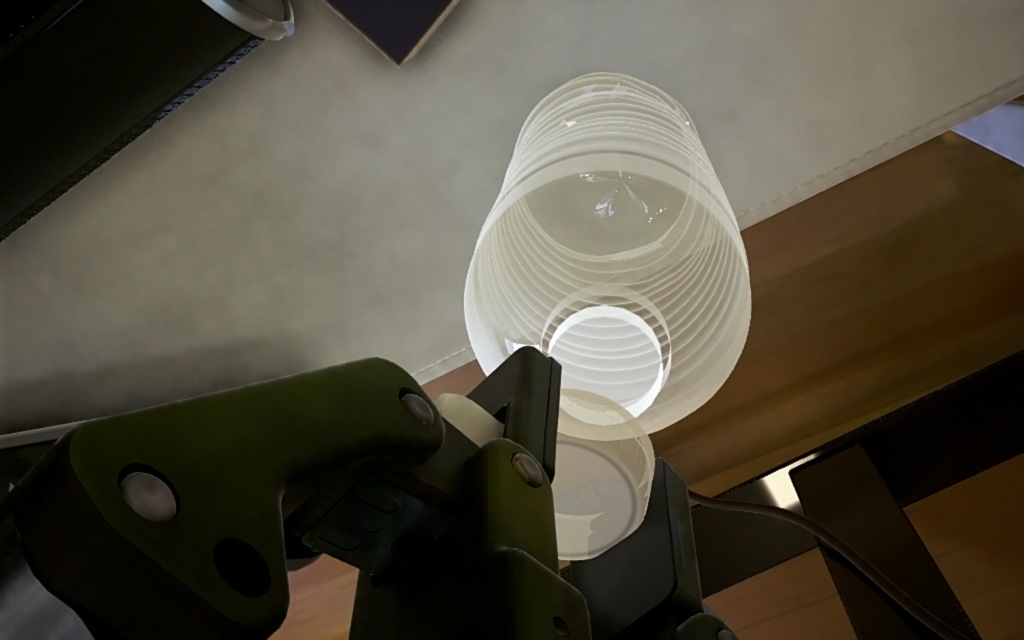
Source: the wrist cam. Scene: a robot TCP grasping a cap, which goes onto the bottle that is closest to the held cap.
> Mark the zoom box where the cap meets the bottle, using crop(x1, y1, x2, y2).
crop(380, 220, 780, 620)
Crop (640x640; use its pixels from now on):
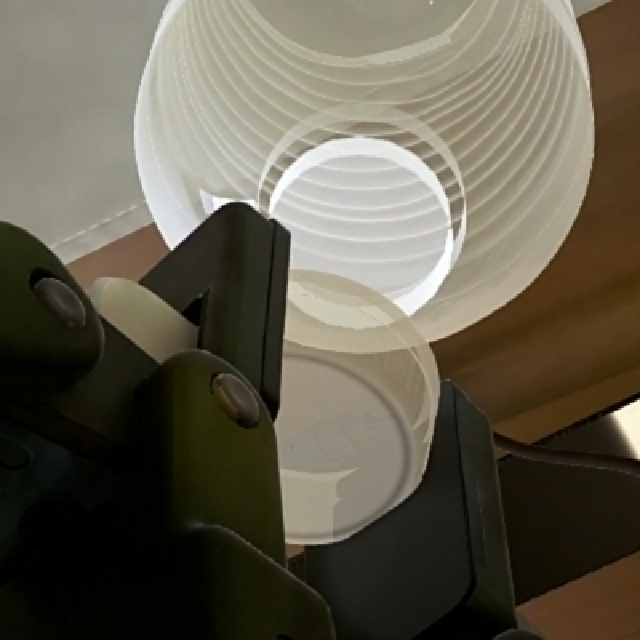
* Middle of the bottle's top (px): [358, 243]
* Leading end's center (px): [306, 378]

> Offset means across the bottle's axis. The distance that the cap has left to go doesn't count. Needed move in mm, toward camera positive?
5.8 mm

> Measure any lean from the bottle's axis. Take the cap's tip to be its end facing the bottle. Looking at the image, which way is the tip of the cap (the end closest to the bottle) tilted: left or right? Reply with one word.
right

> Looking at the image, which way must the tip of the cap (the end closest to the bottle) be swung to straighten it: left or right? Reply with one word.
left
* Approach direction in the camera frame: [0.08, -0.32, 0.94]
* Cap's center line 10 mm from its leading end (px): [293, 439]
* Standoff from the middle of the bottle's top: 25.0 mm
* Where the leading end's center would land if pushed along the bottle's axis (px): [313, 286]

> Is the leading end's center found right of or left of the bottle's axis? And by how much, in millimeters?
Left, 4.9 mm

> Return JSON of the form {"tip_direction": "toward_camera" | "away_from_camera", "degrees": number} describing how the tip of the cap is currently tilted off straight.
{"tip_direction": "toward_camera", "degrees": 12}

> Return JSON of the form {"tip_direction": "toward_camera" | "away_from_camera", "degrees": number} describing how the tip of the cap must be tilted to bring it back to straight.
{"tip_direction": "away_from_camera", "degrees": 12}
